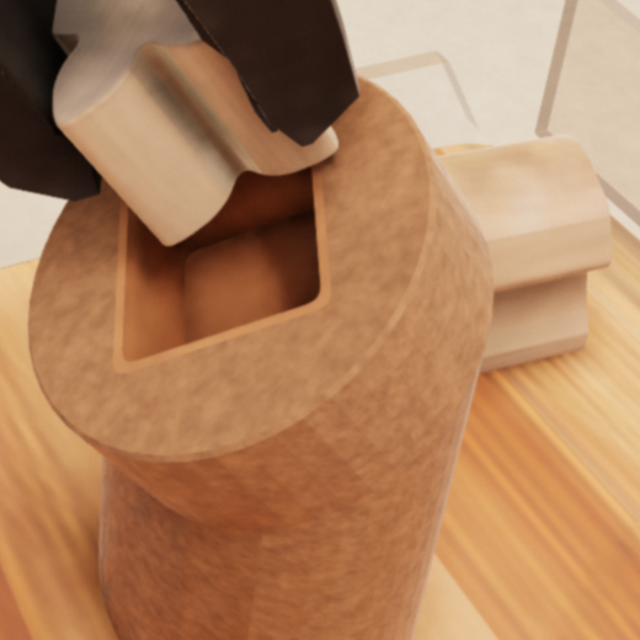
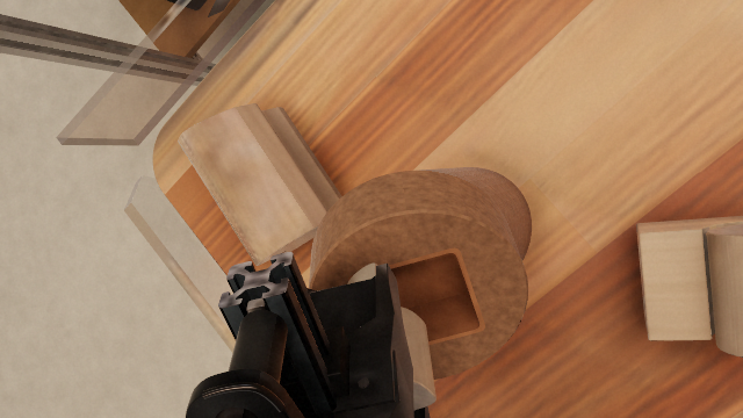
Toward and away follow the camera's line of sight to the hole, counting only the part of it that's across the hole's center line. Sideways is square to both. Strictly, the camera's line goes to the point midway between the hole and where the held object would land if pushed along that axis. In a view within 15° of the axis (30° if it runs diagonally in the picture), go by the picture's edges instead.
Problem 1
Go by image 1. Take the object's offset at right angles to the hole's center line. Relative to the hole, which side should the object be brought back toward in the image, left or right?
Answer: Left

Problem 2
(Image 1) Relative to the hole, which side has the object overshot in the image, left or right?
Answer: Right

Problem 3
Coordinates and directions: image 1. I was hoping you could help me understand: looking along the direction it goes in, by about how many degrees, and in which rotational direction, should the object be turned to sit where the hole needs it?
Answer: 14° clockwise

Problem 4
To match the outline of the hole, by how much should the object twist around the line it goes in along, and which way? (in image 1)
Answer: Clockwise, 14°.

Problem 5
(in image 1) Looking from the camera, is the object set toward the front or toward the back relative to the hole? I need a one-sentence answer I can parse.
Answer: It is set toward the back.

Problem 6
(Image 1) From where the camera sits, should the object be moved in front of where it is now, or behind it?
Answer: in front

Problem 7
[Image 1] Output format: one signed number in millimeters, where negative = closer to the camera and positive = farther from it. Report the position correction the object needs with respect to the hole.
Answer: -11.0
